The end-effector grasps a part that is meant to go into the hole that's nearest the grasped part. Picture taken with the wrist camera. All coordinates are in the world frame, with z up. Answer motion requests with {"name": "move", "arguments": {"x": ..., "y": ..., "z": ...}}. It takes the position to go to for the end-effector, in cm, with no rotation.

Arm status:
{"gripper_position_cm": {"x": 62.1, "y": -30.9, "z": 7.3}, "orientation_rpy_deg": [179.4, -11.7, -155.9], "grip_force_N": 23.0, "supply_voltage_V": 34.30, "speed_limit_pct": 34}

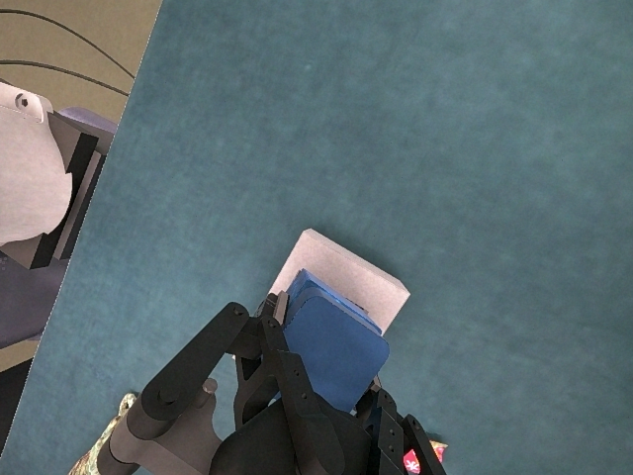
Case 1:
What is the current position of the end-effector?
{"x": 62.1, "y": -30.9, "z": 7.3}

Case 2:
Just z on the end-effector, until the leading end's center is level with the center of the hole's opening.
{"name": "move", "arguments": {"x": 62.1, "y": -30.9, "z": 5.7}}
